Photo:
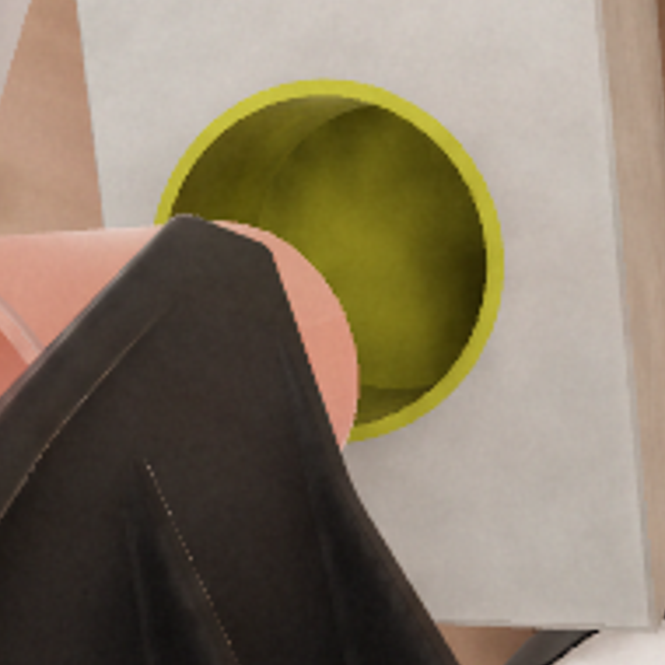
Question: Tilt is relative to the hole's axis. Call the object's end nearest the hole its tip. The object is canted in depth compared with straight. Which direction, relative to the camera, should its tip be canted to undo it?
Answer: Away from the camera
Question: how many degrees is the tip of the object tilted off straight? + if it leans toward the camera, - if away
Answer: +13°
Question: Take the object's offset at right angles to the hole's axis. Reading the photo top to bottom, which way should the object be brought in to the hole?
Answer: Toward the top
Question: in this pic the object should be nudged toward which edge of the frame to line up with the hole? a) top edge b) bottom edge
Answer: a
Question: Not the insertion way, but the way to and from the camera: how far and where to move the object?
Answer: 9 mm closer to the camera
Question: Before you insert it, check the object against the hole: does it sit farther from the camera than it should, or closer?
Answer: Farther
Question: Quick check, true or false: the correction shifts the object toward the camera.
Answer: True
